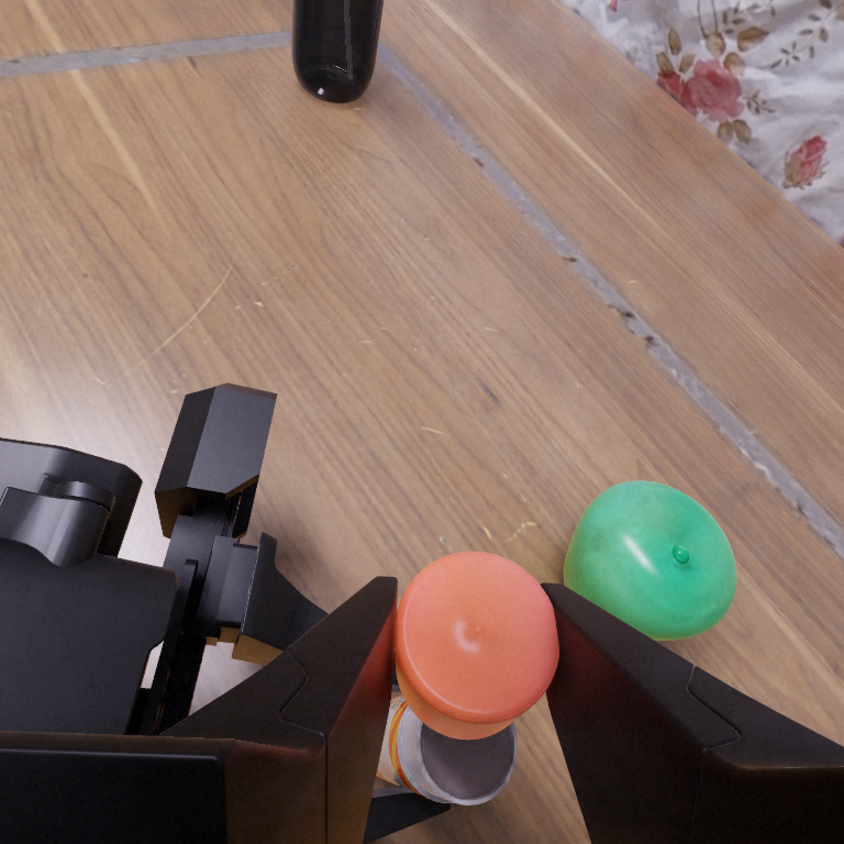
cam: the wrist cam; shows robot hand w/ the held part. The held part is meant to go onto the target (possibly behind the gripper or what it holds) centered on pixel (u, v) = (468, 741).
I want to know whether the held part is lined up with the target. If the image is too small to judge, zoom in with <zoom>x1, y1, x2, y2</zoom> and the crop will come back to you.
<zoom>180, 434, 590, 844</zoom>
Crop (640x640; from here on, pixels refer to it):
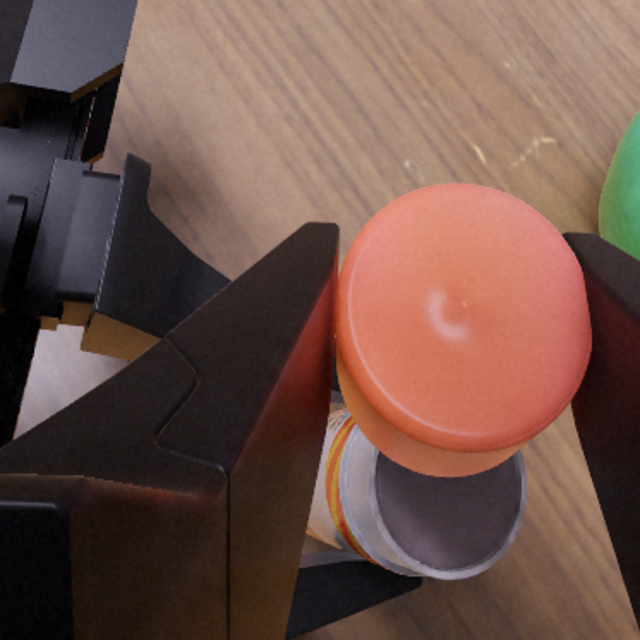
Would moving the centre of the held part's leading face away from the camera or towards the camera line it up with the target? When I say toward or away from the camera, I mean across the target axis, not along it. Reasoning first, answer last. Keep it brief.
Leading end at (444, 353), target at (449, 480)
Gap along the axis ≈ 28.4 mm
Pushed straight on, it lands at (391, 373)
Its miss has a component of 43.8 px towards the camera
Scale that way ≈ 6.35 px/mm
Offset = 43.8 / 6.35 = 6.9 mm
Answer: away
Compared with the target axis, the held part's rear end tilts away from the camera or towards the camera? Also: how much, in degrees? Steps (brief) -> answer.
Leading end at (444, 353)
20 mm back along its center line: (460, 315)
If it were straight, that would be at (498, 332)
The difference has a component of 32.6 px towards the camera
At about 8.77 px/mm, that's 32.6 / 8.77 = 3.7 mm
Its rear end leans asin(3.7 / 20) = 11° that way, so its leading end points away from the camera
Answer: towards, 11°
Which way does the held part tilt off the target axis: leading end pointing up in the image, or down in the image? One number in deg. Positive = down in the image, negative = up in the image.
6
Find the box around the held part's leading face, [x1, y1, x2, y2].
[336, 245, 551, 477]
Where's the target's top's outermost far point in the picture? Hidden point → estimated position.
(526, 467)
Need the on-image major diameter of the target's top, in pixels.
192 px
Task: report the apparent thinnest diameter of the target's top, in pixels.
159 px
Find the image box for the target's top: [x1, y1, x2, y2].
[369, 389, 527, 579]
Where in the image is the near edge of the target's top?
(368, 493)
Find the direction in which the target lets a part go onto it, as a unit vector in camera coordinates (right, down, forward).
[-0.22, 0.48, 0.85]
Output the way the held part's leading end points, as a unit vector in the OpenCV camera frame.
[-0.02, 0.56, 0.83]
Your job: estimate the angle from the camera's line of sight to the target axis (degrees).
17°
